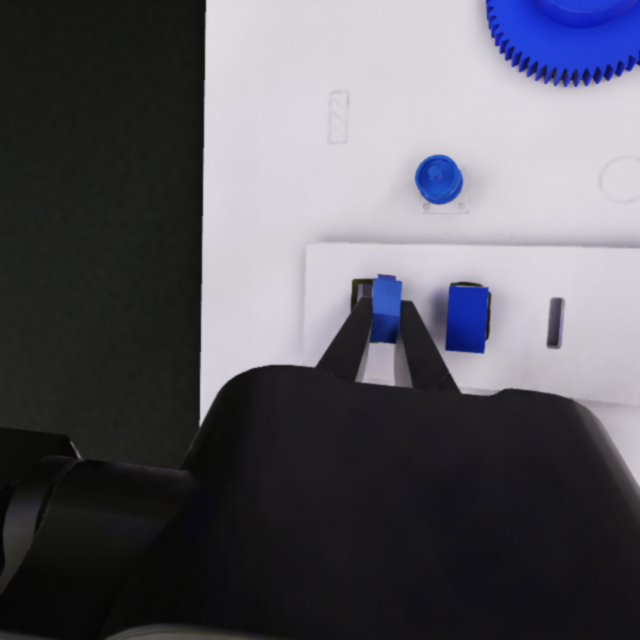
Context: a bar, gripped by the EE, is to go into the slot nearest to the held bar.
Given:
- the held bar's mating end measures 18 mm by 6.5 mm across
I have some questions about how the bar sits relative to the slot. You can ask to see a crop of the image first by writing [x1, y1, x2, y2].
[300, 240, 440, 380]
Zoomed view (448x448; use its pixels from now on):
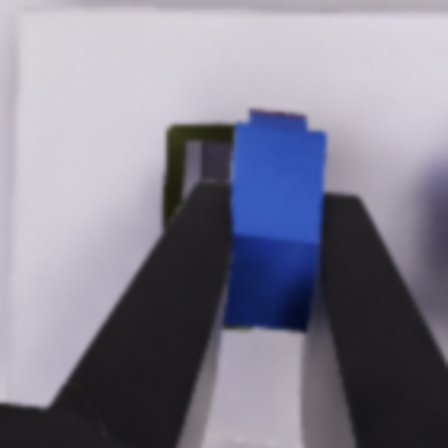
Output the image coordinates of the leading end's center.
(269, 187)
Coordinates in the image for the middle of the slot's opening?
(211, 224)
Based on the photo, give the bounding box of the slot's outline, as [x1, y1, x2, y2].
[176, 140, 246, 310]
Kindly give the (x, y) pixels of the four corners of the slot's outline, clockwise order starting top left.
(183, 140), (246, 142), (238, 310), (176, 305)
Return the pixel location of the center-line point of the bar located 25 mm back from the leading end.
(270, 277)
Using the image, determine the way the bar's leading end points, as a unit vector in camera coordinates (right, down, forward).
[0.11, -0.39, 0.91]
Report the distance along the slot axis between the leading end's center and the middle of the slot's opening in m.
Hard to tell when looking along the axis: probably 0.0000 to 0.0120 m. A look from the side would help.
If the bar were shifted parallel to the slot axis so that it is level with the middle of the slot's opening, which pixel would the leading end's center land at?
(276, 186)
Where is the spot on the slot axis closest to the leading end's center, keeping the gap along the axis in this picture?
(203, 226)
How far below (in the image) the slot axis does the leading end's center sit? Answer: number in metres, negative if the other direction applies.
-0.0046
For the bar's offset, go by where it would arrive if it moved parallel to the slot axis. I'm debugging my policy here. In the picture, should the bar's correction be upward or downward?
Downward
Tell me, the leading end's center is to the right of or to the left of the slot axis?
right
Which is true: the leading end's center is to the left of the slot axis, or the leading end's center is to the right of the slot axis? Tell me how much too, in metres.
right, 0.0077 m
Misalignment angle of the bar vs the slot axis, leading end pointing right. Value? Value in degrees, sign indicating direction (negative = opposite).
-11.3
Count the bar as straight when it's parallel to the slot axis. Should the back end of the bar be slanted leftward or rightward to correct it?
It should be slanted leftward.
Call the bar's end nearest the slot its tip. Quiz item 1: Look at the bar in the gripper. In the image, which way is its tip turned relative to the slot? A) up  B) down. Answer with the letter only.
A
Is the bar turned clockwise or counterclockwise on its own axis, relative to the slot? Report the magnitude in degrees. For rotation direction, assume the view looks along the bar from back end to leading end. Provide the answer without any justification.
clockwise, 4.9°
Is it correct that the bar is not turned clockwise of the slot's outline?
No
